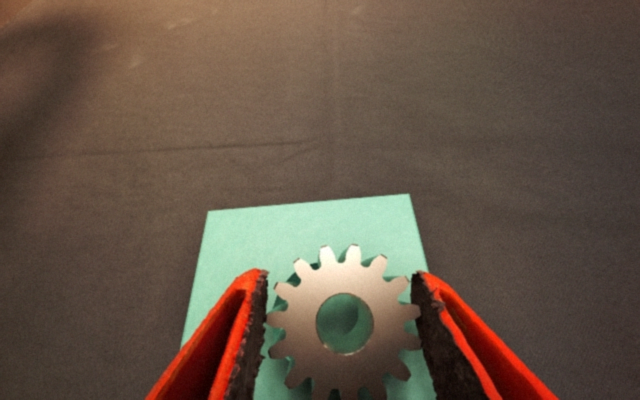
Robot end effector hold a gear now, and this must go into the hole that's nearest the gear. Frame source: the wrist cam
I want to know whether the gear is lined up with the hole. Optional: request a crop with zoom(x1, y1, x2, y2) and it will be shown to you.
zoom(200, 160, 440, 400)
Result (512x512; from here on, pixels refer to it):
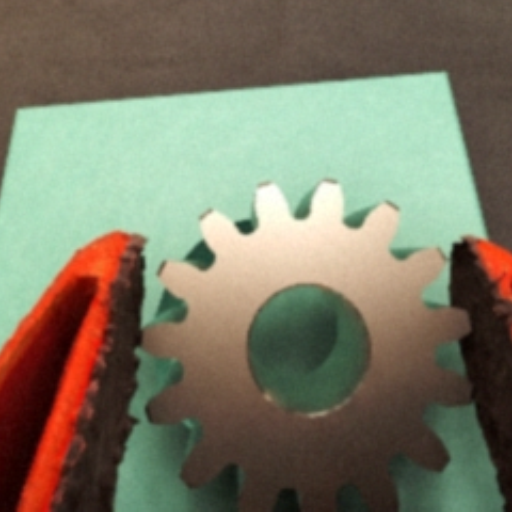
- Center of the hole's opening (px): [267, 326]
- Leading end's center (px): [291, 326]
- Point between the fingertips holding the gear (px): [296, 271]
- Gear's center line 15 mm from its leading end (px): [300, 337]
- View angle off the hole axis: 15°
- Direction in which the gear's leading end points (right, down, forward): [-0.03, 0.25, 0.97]
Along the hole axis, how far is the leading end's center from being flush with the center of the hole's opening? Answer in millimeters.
Can't tell exactly when looking along the axis: probably 5 to 18 mm. A look from the side would help.
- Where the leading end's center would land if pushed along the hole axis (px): [296, 346]
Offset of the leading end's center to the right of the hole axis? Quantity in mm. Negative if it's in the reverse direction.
5.1
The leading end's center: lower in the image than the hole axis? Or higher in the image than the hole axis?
Lower
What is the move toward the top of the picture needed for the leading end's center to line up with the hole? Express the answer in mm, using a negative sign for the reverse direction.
3.6
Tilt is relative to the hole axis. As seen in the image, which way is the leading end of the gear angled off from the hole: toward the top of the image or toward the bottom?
top
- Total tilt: 21°
